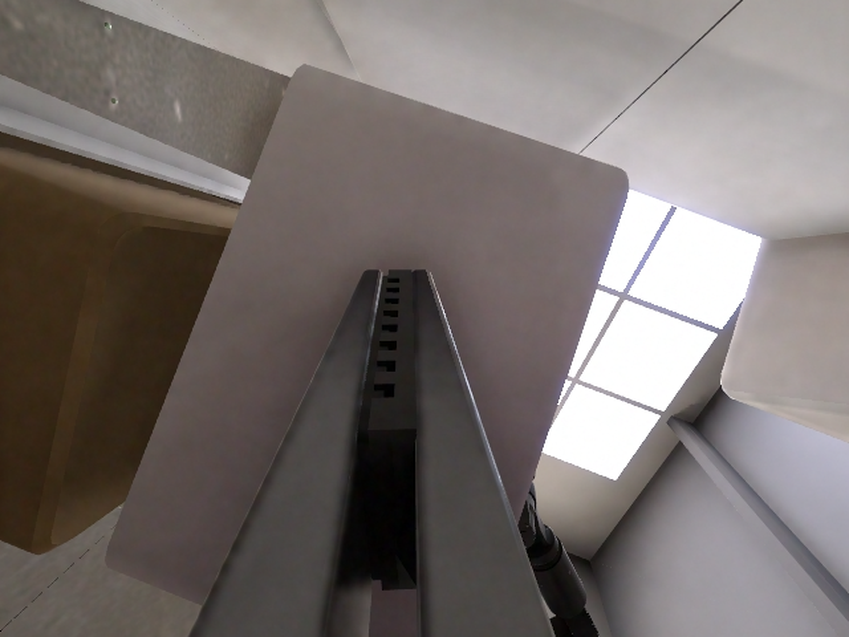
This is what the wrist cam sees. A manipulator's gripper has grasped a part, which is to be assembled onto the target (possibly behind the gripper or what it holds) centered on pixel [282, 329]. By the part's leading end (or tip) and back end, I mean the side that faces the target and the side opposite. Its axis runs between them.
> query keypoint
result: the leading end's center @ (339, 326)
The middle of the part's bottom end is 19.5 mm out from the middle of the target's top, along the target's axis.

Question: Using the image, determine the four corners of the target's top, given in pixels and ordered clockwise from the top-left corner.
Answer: (114, 214), (361, 252), (325, 359), (38, 567)

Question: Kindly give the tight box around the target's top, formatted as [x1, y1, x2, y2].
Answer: [38, 214, 361, 567]

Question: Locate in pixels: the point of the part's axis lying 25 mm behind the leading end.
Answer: (385, 342)

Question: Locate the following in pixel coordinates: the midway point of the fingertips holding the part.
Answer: (398, 329)

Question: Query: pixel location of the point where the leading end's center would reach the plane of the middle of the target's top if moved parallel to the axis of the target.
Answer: (304, 312)

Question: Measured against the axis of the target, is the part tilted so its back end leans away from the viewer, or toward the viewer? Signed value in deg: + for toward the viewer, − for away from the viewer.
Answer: 1

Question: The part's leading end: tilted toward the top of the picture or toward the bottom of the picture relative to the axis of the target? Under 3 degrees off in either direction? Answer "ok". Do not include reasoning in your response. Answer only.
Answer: ok

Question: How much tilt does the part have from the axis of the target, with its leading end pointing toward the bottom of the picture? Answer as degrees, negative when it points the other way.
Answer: 1

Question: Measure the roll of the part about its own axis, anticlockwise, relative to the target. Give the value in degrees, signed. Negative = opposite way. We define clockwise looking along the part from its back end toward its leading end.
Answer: -12

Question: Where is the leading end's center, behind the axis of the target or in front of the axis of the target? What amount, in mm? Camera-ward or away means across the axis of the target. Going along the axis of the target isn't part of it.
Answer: 18.6 mm behind

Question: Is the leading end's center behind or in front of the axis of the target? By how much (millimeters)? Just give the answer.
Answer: 18.6 mm behind

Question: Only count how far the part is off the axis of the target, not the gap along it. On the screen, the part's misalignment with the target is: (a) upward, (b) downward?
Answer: (a) upward

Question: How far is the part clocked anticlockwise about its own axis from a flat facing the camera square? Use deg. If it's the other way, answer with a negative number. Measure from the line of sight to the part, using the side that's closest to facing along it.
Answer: 3
